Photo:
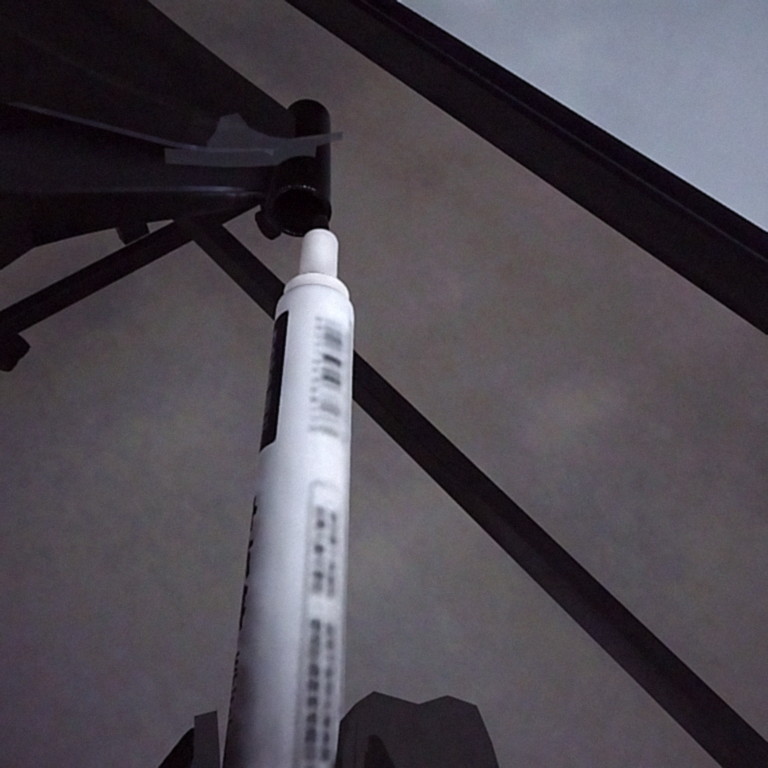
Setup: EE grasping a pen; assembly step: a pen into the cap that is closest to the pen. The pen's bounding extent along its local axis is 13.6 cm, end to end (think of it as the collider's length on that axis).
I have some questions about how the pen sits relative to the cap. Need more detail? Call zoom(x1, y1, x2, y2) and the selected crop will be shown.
zoom(260, 130, 430, 300)
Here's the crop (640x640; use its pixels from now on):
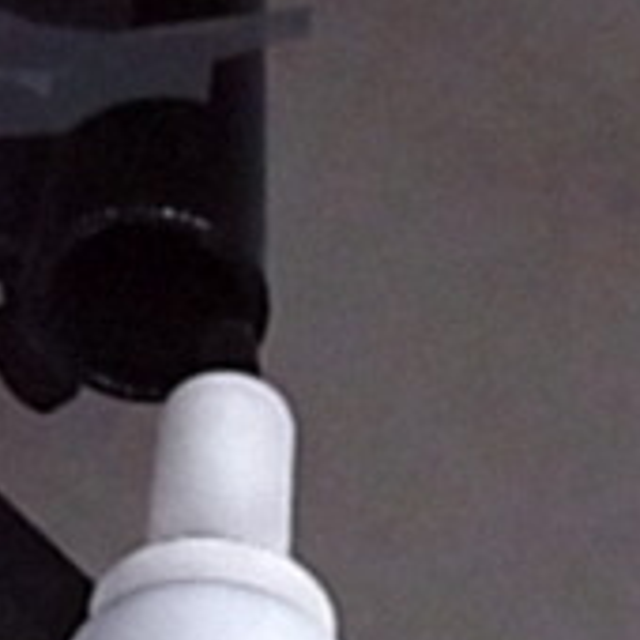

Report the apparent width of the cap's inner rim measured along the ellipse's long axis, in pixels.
204

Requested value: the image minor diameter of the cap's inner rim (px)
161

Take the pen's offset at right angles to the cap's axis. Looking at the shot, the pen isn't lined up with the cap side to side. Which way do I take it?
Left

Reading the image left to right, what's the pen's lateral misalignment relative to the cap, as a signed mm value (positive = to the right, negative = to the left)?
+5.0 mm

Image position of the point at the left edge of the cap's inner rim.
[43, 299]

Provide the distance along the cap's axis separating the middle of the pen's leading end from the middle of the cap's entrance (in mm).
3.0

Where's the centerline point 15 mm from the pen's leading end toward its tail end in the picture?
[219, 515]

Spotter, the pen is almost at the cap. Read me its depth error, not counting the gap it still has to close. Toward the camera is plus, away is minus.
+1.9 mm

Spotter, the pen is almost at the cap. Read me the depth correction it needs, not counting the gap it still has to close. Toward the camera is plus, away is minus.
-1.9 mm

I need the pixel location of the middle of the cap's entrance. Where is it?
[145, 310]

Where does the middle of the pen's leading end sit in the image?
[233, 326]

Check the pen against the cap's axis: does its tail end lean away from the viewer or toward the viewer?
Away

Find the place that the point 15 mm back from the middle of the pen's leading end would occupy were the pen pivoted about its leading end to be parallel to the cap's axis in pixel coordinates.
[222, 504]

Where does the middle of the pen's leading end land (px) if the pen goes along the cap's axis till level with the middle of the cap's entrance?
[235, 293]

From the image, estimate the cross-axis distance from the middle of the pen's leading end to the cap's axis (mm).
5.4
